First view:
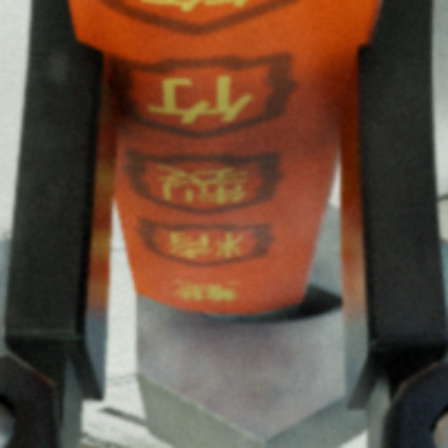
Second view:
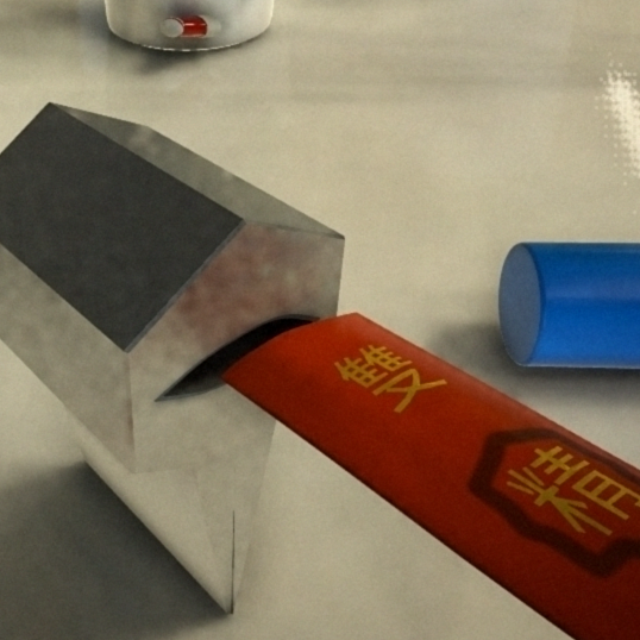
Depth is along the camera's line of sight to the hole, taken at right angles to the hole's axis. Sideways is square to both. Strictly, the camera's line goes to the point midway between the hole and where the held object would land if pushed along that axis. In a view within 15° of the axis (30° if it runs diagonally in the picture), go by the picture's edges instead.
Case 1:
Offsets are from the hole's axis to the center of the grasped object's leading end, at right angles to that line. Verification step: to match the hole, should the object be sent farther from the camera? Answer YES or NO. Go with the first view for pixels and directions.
YES

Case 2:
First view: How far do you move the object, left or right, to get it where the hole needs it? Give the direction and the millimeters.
7 mm right

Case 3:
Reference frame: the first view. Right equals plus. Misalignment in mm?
-7 mm

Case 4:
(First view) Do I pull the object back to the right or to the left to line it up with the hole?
right

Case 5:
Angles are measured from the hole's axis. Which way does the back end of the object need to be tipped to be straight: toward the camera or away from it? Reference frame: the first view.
The back end needs to be tipped away from the camera.

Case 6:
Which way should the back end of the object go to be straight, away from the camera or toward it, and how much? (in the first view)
Away from the camera, 3.9 degrees.

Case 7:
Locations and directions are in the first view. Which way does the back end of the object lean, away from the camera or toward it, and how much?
Toward the camera, 3.9 degrees.
